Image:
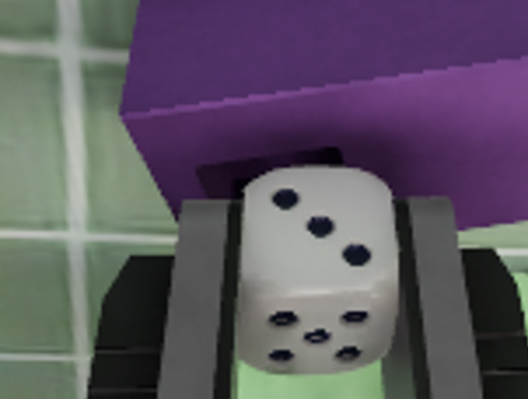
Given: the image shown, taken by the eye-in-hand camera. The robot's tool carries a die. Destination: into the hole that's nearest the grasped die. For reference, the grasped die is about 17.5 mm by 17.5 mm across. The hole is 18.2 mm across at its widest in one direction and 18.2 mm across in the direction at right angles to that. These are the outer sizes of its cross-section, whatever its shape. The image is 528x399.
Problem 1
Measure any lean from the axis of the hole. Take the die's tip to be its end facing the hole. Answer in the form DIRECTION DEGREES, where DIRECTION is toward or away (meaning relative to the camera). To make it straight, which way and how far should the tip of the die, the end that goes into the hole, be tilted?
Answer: toward 4
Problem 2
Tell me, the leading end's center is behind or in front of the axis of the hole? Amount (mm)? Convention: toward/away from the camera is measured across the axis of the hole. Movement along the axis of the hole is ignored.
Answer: In front, 4 mm
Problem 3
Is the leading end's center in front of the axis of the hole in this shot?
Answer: Yes
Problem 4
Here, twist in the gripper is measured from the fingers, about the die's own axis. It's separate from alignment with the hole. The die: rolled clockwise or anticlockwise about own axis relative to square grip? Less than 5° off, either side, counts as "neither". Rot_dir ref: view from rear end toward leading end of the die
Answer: neither
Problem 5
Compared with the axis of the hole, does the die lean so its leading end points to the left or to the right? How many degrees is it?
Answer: 0°
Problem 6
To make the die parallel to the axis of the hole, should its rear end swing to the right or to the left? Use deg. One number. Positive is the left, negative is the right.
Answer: 0
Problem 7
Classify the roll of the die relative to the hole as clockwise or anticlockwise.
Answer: Clockwise
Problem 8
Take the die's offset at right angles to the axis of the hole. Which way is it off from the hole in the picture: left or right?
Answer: Right
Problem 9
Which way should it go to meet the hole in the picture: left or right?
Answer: Left
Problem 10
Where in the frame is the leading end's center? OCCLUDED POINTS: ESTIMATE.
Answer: [314, 208]
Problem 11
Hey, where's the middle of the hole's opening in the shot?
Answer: [281, 197]
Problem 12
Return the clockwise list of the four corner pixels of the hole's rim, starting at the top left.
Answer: [192, 166], [339, 145], [361, 224], [229, 244]
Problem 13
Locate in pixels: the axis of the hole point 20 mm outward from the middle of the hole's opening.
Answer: [279, 344]
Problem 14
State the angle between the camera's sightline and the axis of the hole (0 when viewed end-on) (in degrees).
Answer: 56°
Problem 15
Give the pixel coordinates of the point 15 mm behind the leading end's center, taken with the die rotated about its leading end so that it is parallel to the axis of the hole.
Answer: [315, 322]
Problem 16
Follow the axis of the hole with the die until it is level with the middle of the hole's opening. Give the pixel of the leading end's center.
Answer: [313, 176]
